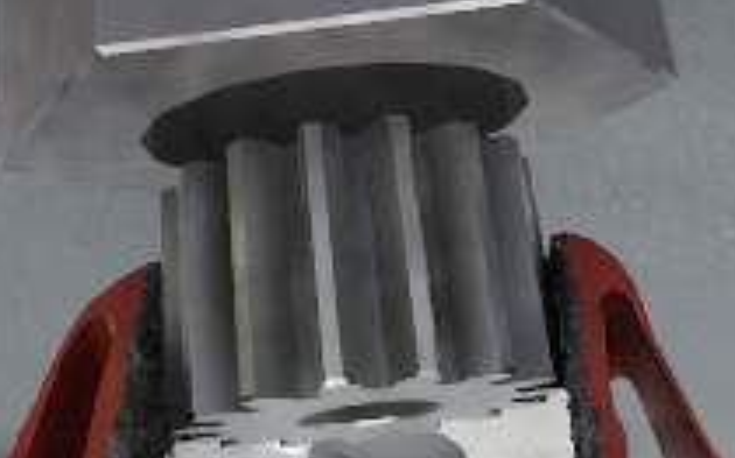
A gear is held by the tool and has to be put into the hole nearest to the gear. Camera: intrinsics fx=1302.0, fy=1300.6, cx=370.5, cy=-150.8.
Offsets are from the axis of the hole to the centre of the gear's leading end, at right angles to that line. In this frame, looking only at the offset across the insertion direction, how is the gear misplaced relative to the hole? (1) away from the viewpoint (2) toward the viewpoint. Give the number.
1
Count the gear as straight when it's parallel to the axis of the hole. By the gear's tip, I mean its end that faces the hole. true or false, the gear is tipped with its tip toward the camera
false
